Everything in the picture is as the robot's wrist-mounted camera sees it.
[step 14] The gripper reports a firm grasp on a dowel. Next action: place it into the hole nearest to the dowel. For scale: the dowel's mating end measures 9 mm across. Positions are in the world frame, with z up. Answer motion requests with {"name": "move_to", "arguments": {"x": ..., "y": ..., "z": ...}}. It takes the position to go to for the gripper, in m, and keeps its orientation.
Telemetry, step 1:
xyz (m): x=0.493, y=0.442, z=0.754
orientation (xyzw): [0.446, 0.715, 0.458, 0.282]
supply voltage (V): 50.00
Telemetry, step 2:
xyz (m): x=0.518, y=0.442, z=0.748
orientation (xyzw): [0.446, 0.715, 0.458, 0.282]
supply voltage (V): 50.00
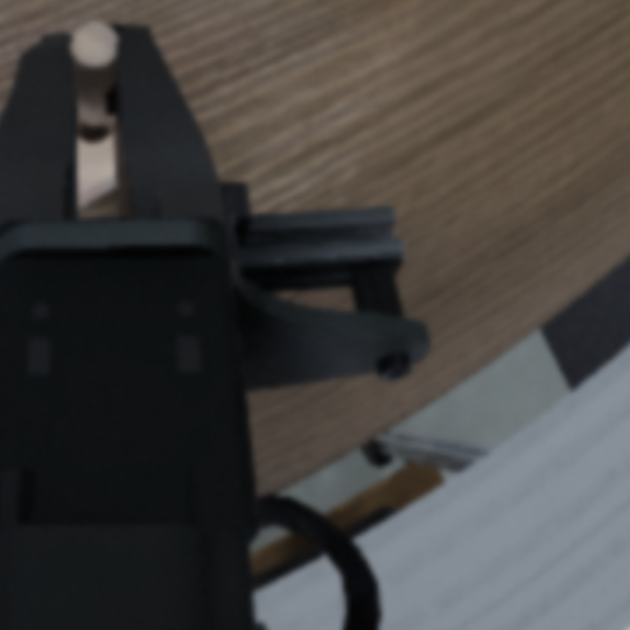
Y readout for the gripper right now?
0.442 m
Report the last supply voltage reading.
50.00 V
